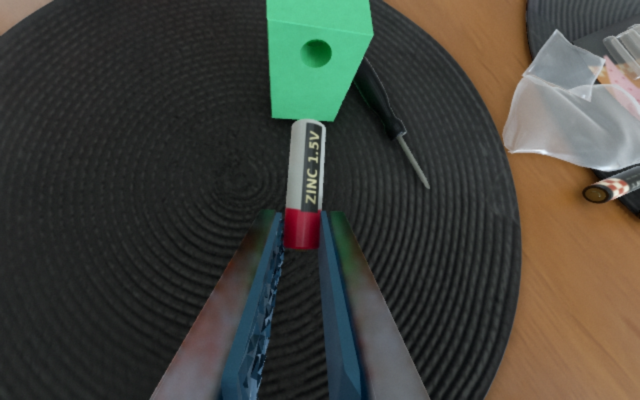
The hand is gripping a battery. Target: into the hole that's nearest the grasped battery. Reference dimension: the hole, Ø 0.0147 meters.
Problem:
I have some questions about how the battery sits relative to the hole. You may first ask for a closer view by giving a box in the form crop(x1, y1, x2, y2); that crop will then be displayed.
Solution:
crop(190, 0, 520, 330)
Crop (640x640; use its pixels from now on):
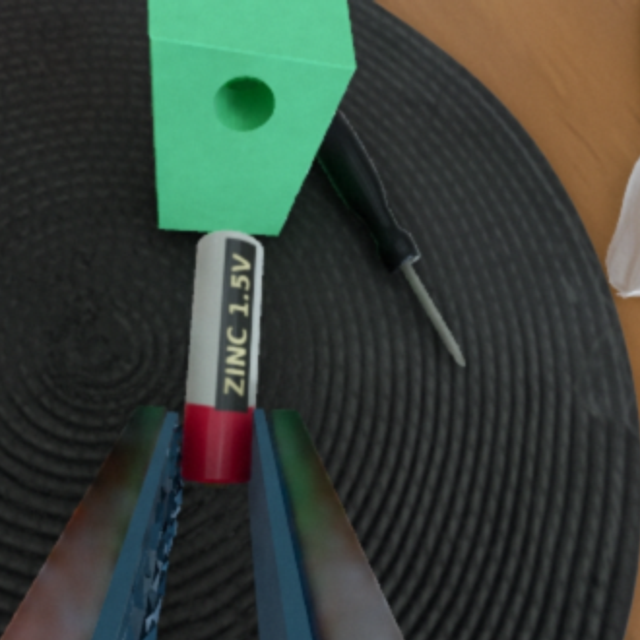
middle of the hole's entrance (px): [244, 105]
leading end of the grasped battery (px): [230, 244]
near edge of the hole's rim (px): [243, 76]
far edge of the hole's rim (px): [245, 131]
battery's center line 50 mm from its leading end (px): [215, 483]
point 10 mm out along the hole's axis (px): [246, 142]
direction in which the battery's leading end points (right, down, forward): [0.05, -0.99, 0.16]
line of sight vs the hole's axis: 44 degrees
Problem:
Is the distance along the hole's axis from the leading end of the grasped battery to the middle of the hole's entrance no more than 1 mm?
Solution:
no
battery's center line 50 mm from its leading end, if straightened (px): [244, 483]
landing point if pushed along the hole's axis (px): [221, 97]
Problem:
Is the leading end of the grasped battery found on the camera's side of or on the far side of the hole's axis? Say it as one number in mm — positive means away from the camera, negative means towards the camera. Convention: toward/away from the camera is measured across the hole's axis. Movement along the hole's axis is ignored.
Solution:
-3
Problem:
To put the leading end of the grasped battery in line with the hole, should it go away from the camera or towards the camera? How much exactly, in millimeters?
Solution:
away, 3 mm
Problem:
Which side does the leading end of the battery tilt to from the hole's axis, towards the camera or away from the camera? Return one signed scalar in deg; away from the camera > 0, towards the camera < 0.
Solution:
-2
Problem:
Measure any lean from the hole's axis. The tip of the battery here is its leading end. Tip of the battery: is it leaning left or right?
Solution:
Right.
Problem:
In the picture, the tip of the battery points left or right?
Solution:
right
